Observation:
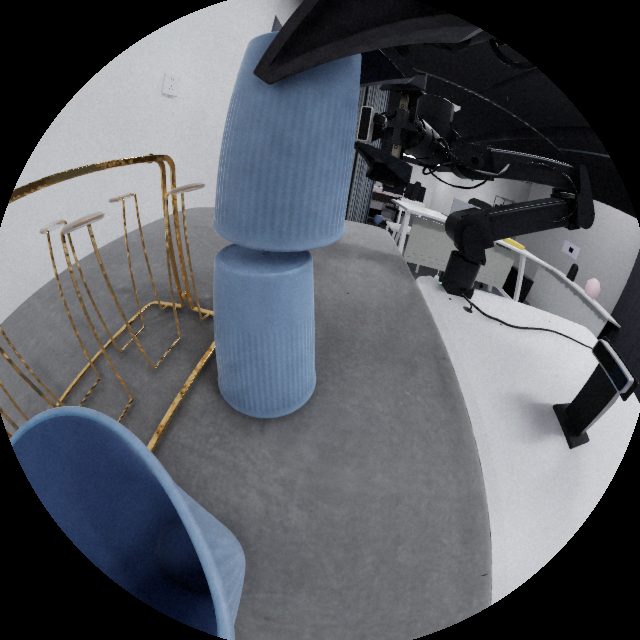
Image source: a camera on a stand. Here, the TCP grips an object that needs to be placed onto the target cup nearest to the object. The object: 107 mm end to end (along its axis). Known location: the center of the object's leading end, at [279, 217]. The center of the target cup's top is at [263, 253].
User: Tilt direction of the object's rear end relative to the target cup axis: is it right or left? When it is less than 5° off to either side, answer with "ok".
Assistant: ok
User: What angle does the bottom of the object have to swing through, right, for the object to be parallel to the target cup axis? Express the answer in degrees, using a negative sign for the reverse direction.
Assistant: +1.0
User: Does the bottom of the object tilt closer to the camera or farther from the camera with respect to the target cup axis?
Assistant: Farther
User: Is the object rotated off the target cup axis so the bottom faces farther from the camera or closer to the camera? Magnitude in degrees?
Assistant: 12.3° farther
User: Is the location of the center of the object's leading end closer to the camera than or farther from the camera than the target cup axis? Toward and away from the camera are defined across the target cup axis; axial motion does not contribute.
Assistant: Farther
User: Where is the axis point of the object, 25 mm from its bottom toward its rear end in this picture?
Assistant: [283, 180]
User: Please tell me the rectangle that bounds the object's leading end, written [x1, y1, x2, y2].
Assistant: [212, 196, 344, 253]
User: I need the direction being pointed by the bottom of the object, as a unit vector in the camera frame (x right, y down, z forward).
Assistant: [-0.18, 0.64, 0.74]
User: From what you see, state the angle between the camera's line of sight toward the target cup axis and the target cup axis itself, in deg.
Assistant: 69.0
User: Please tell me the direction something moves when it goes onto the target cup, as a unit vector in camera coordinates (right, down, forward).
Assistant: [-0.12, 0.79, 0.60]
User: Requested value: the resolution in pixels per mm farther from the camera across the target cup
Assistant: 0.6
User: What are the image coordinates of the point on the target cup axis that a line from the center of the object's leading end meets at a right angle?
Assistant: [264, 226]
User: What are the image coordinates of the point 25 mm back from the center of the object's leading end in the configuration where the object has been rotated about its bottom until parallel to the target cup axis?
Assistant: [282, 179]
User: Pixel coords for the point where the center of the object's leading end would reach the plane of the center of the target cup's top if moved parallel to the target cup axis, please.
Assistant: [278, 240]
